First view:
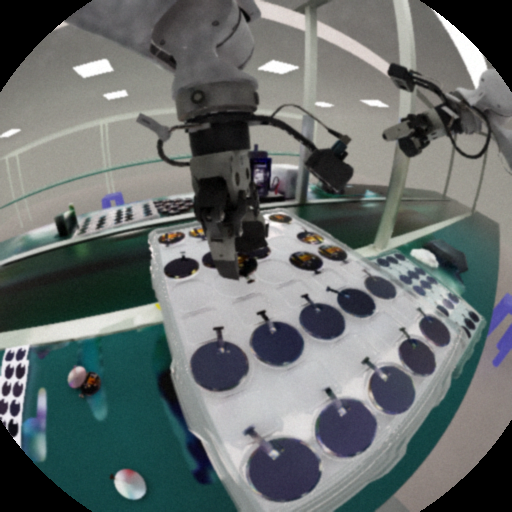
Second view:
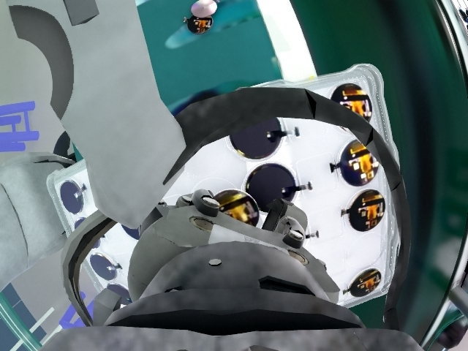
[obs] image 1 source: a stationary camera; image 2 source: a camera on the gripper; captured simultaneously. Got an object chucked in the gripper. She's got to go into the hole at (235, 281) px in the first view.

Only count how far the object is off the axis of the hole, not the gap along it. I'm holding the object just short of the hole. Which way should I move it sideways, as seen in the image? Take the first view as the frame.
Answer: Left.

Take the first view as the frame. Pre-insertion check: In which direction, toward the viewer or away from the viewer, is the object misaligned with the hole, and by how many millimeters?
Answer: Away from the viewer, 17 mm
